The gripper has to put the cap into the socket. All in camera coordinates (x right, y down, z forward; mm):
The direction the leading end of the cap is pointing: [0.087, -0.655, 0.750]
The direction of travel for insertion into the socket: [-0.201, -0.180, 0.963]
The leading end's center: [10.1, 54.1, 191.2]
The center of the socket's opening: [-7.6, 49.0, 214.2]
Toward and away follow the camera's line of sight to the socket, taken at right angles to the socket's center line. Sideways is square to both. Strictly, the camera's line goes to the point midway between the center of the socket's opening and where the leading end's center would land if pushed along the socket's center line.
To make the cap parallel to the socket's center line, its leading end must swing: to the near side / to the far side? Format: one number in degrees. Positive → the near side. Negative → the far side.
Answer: -23
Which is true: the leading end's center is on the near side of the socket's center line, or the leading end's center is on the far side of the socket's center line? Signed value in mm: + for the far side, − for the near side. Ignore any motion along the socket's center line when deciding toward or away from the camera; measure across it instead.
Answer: 5.8
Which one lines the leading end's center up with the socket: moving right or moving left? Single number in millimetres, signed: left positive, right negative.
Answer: 11.2
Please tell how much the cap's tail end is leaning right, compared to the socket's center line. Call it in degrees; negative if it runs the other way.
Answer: -26
